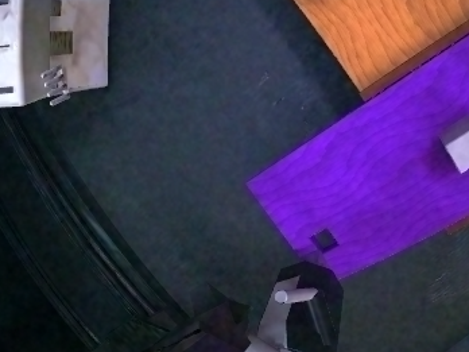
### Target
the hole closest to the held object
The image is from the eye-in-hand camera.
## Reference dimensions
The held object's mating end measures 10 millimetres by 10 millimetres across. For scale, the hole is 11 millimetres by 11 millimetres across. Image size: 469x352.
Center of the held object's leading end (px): (316, 257)
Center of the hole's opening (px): (324, 241)
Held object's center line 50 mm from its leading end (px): (296, 334)
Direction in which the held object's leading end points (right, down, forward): [0.17, -0.26, 0.95]
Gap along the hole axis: 25.8 mm
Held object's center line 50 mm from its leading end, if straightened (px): (281, 332)
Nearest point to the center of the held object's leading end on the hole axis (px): (312, 268)
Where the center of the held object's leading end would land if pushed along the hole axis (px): (327, 231)
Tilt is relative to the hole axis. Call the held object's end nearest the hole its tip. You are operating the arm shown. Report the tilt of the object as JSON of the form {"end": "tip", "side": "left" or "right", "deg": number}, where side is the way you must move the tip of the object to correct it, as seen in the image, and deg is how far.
{"end": "tip", "side": "right", "deg": 6}
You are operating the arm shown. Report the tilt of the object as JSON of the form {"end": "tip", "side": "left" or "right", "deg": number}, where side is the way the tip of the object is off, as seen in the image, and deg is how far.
{"end": "tip", "side": "left", "deg": 6}
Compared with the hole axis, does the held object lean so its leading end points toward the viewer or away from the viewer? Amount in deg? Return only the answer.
Away, 2 degrees
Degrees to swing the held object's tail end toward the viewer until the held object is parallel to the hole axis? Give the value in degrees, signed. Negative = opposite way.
-2
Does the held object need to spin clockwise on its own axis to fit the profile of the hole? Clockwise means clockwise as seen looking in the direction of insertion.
No
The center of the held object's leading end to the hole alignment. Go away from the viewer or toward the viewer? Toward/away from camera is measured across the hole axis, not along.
Away
